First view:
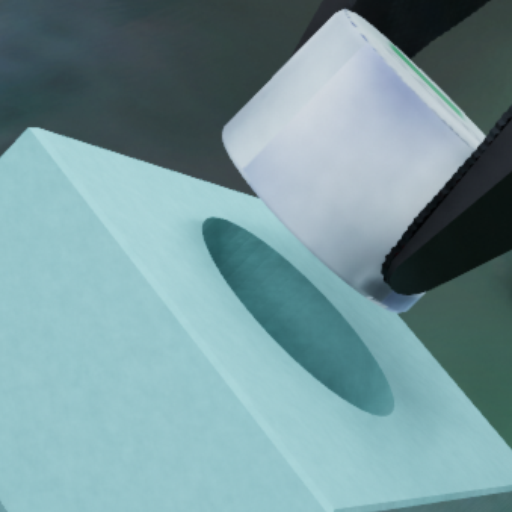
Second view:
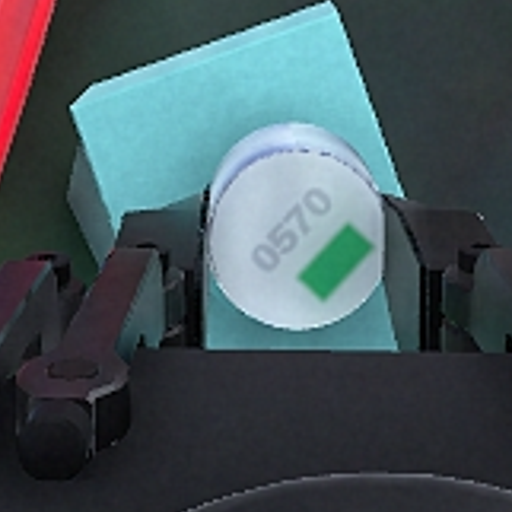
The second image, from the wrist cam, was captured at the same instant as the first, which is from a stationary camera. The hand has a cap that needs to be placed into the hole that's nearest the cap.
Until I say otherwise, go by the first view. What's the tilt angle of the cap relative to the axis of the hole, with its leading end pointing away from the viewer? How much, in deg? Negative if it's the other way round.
-1
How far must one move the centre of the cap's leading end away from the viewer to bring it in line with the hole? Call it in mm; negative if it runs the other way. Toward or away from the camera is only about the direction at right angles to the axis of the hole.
5
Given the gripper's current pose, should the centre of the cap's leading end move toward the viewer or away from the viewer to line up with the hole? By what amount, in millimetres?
5 mm away
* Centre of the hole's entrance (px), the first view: (299, 314)
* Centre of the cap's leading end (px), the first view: (313, 220)
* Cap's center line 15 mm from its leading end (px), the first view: (398, 135)
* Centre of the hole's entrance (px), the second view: (278, 236)
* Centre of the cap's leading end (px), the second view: (292, 207)
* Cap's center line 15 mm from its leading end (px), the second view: (295, 228)
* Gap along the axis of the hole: 11 mm
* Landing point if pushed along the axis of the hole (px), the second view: (291, 193)
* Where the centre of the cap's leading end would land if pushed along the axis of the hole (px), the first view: (253, 280)
